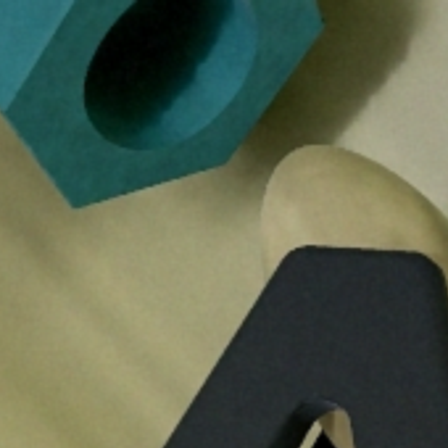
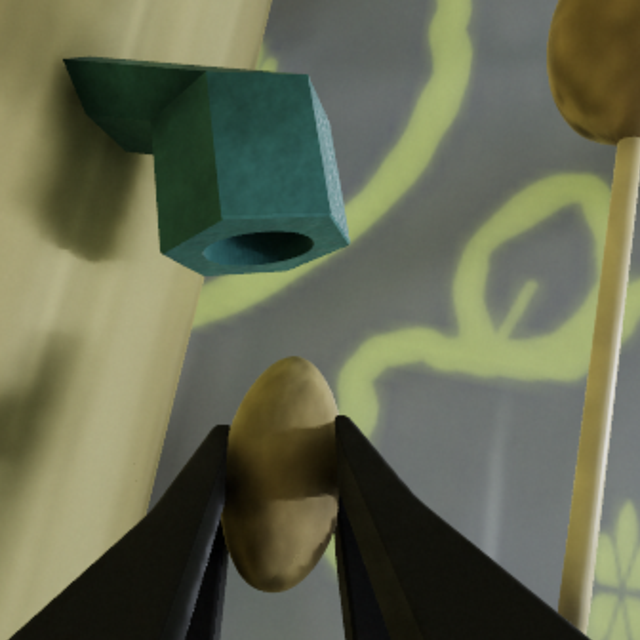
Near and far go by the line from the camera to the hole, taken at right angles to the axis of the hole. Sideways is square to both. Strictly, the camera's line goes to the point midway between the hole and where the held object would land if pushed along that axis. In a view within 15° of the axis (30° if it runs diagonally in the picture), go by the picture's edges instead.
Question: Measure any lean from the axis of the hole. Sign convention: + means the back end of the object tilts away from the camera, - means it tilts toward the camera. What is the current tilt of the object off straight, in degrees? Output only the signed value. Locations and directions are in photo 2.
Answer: -13

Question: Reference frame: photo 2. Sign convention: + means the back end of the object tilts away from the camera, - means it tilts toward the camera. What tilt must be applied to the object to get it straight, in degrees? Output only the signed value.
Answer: +13

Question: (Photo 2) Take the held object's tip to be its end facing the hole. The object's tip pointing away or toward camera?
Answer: away

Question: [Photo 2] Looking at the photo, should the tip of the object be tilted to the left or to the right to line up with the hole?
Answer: To the left.

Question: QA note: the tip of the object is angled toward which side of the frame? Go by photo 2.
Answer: Right

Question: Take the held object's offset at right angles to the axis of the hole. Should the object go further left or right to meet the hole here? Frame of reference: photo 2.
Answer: left

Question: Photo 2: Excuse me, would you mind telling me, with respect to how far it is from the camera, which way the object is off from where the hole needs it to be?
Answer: Too far from the camera
